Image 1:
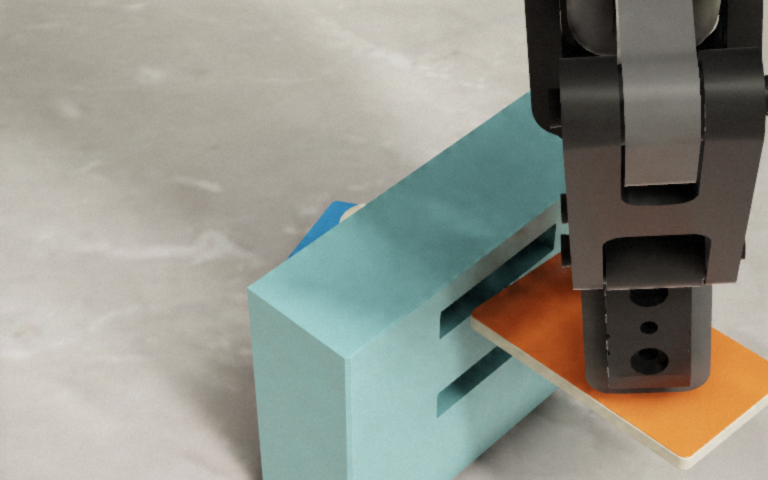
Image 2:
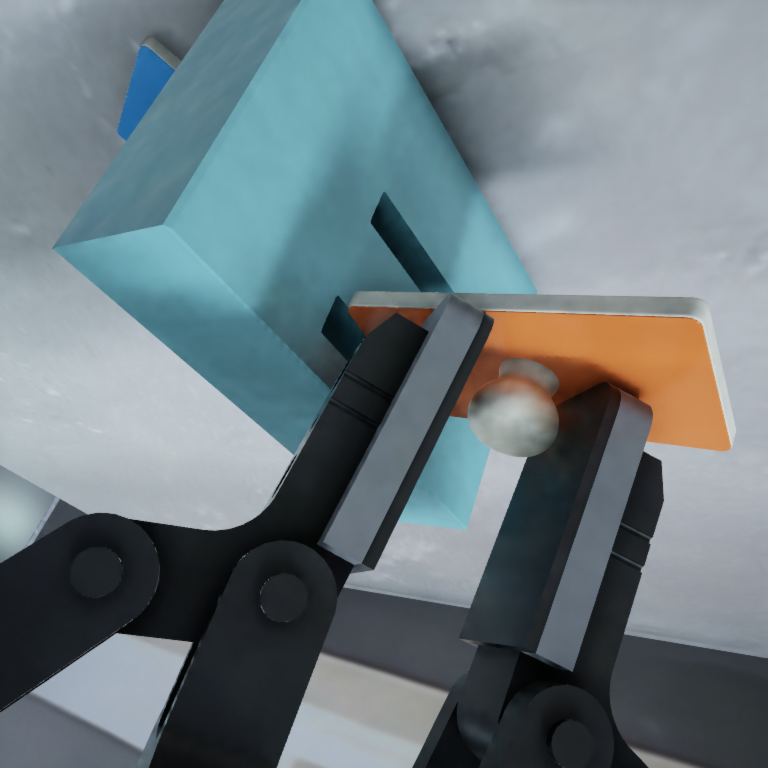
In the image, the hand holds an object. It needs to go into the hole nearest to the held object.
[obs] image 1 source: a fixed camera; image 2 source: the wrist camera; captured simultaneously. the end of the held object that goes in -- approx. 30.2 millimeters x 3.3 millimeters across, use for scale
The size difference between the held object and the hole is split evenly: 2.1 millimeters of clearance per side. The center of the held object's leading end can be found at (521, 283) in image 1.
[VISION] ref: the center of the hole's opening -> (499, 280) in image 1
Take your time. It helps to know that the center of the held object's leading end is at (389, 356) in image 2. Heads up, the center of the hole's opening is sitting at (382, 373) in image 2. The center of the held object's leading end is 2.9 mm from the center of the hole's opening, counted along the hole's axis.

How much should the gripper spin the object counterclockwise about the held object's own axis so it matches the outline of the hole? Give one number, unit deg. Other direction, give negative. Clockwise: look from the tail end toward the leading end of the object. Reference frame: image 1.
2

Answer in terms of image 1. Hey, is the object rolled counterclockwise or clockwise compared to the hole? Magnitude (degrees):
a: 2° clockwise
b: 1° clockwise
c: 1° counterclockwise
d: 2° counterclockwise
a

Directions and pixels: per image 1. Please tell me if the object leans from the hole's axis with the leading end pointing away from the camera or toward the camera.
away

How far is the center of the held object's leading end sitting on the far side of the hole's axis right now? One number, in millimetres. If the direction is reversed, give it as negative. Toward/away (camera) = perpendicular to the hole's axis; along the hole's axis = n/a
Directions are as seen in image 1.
3.1

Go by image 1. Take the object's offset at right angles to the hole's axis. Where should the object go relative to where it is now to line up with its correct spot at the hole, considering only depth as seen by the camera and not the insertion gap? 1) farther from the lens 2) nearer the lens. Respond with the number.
2

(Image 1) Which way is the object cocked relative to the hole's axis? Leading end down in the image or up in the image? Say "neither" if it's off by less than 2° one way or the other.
neither
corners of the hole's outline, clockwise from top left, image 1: (440, 312), (556, 222), (553, 249), (439, 339)
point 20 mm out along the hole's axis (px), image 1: (578, 331)
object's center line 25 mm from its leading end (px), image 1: (618, 345)
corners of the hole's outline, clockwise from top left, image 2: (337, 294), (433, 408), (421, 442), (320, 331)
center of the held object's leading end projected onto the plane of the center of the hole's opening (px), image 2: (375, 356)
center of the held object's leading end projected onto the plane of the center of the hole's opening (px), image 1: (509, 275)

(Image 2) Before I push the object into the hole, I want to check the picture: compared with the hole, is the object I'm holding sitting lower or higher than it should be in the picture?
higher

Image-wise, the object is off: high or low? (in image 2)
High
